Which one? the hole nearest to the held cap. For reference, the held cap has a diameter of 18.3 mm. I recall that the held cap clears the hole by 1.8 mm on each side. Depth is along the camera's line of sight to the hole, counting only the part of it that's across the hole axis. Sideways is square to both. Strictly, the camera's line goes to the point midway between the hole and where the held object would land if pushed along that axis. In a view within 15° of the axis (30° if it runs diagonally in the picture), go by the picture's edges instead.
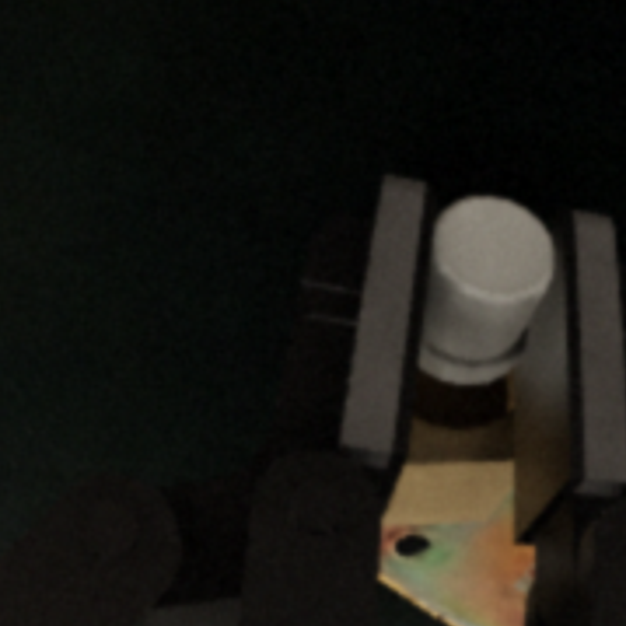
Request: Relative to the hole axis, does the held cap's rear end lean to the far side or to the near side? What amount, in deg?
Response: 2 degrees to the near side

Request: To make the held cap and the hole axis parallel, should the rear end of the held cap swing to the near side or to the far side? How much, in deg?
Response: 2 degrees to the far side

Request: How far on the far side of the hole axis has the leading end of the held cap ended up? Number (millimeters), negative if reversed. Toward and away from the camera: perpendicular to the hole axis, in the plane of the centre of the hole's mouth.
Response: 2.9

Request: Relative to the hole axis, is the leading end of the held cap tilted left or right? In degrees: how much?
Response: 1 degree right
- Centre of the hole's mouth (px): [451, 355]
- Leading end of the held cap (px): [461, 323]
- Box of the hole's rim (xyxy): [371, 287, 529, 429]
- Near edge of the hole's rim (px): [420, 420]
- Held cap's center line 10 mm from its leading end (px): [477, 285]
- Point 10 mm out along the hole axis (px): [470, 318]
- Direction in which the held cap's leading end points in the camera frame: [-0.23, 0.57, 0.79]

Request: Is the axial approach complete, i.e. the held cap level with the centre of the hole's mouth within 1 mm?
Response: No
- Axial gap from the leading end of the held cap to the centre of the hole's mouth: 3.6 mm
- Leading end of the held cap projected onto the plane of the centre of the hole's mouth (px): [455, 336]
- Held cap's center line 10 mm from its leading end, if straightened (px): [480, 284]
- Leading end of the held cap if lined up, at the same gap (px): [458, 342]
